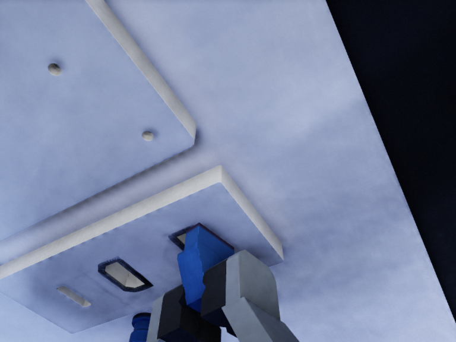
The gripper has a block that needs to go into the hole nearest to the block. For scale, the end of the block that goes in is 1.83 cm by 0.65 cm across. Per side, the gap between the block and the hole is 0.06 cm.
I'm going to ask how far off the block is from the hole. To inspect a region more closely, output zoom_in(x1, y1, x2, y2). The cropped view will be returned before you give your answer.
zoom_in(150, 170, 280, 300)
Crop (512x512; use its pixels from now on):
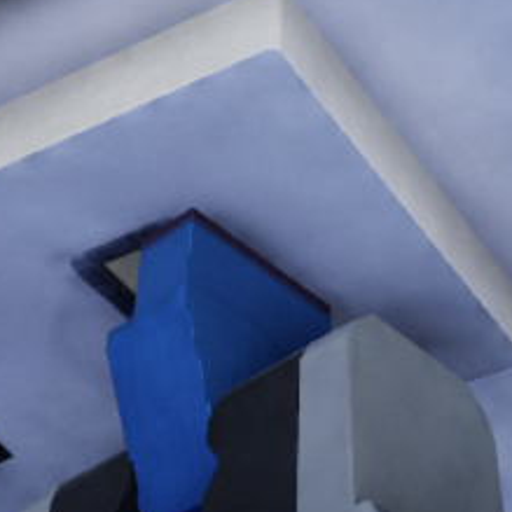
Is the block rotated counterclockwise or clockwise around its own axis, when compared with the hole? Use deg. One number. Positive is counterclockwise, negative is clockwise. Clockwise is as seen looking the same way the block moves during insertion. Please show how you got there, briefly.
Across its leading end, its midline runs from x=166, y=223 to x=305, y=322
Matched to the hole, that would run from x=182, y=215 to x=289, y=329
So it's rolled about 11° counterclockwise
Answer: +11
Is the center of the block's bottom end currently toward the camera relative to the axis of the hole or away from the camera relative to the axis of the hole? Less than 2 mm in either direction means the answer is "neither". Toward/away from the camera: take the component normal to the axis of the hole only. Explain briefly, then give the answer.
Leading end at x=238, y=274, hole at x=189, y=309
Gap along the axis ≈ 4.0 mm
Pushed straight in, it lands at x=239, y=241
Its miss has a component of 71.1 px toward the camera
Scale that way ≈ 6.86 px/mm
Offset = 71.1 / 6.86 = 10.4 mm
Answer: toward
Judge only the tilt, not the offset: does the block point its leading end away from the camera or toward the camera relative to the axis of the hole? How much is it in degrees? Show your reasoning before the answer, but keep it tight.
Leading end at x=238, y=274
10 mm back along its center line: x=234, y=364
If it were straight, that would be at x=233, y=365
The difference has a component of 1.0 px toward the camera
At about 7.17 px/mm, that's 1.0 / 7.17 = 0.1 mm
Its back end leans asin(0.1 / 10) = 1° that way, so its leading end points away from the camera
Answer: 1° away
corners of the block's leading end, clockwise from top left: x=140, y=240, x=192, y=206, x=331, y=306, x=280, y=337
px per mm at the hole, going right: 10.3
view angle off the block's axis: 49°
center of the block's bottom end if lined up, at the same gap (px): x=186, y=342
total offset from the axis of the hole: 11.3 mm
